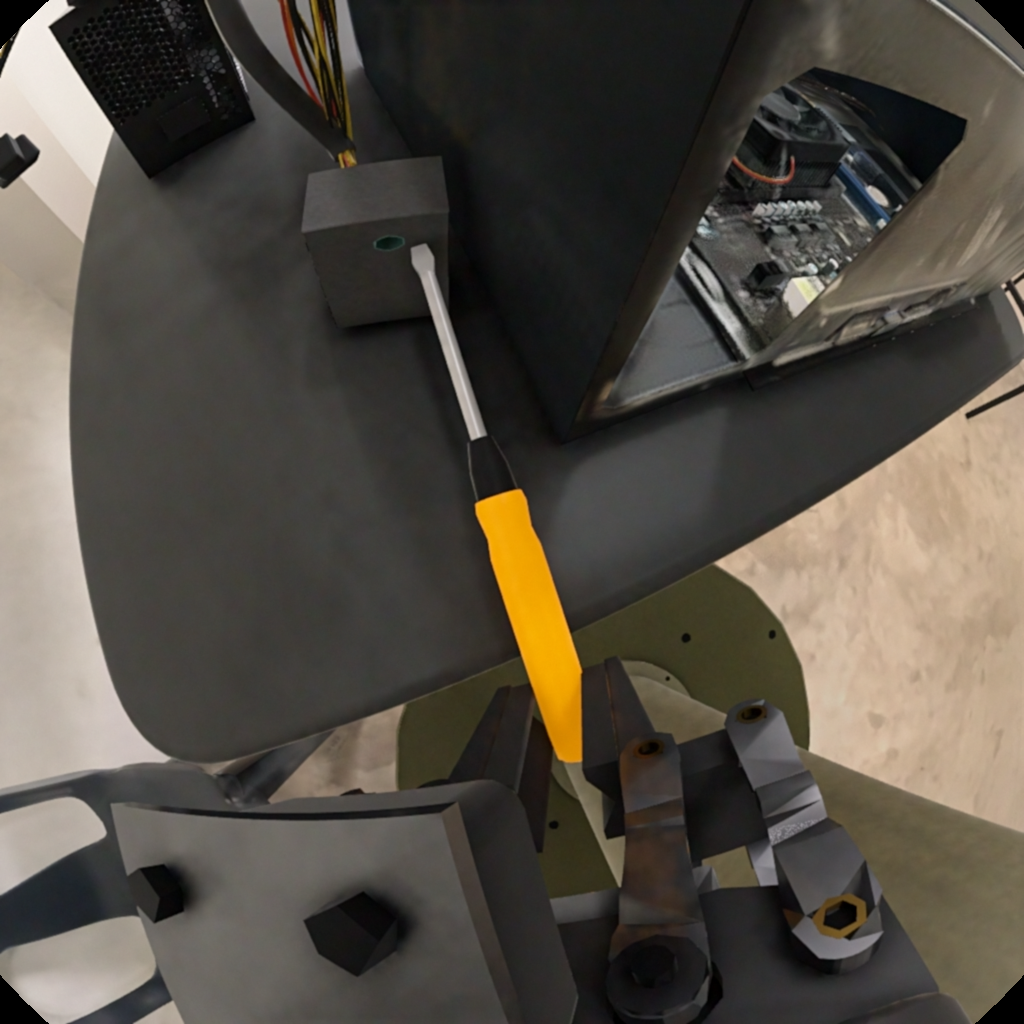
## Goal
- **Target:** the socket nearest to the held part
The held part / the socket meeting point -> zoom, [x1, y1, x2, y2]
[370, 200, 500, 330]
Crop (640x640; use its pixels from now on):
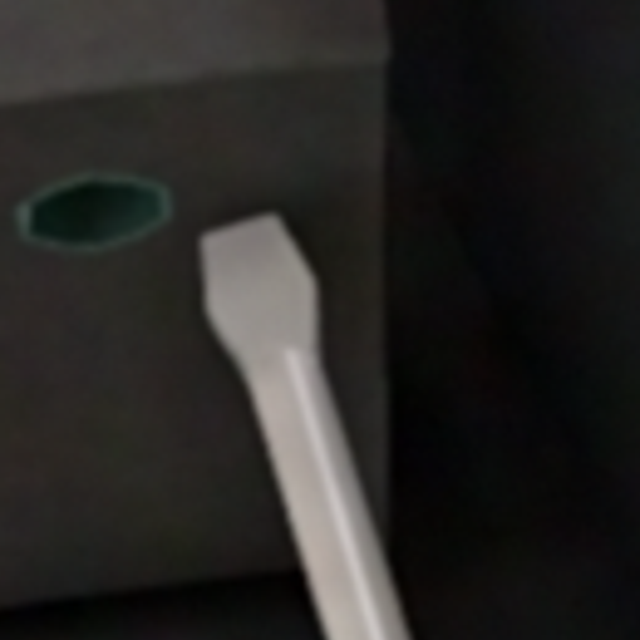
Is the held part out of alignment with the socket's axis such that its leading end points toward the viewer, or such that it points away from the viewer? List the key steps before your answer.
Leading end at (239, 228)
20 mm back along its center line: (309, 451)
If it were straight, that would be at (260, 442)
The difference has a component of 18.1 px away from the viewer
At about 9.01 px/mm, that's 18.1 / 9.01 = 2.0 mm
Its rear end leans asin(2.0 / 20) = 6° that way, so its leading end points toward the viewer
Answer: toward
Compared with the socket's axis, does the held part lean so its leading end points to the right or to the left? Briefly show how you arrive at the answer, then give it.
Leading end at (239, 228)
20 mm back along its center line: (309, 451)
If it were straight, that would be at (260, 442)
The difference has a component of 49.7 px to the right
At about 15.15 px/mm, that's 49.7 / 15.15 = 3.3 mm
Its rear end leans asin(3.3 / 20) = 9° that way, so its leading end points to the left
Answer: left
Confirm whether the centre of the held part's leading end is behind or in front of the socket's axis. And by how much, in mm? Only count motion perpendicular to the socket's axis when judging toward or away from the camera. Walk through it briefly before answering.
Leading end at (239, 228), socket at (93, 212)
Gap along the axis ≈ 2.3 mm
Pushed straight in, it lands at (237, 205)
Its miss has a component of 7.5 px away from the viewer
Scale that way ≈ 9.4 px/mm
Offset = 7.5 / 9.4 = 0.8 mm
Answer: 0.8 mm behind
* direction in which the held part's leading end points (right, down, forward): [-0.31, -0.95, 0.04]
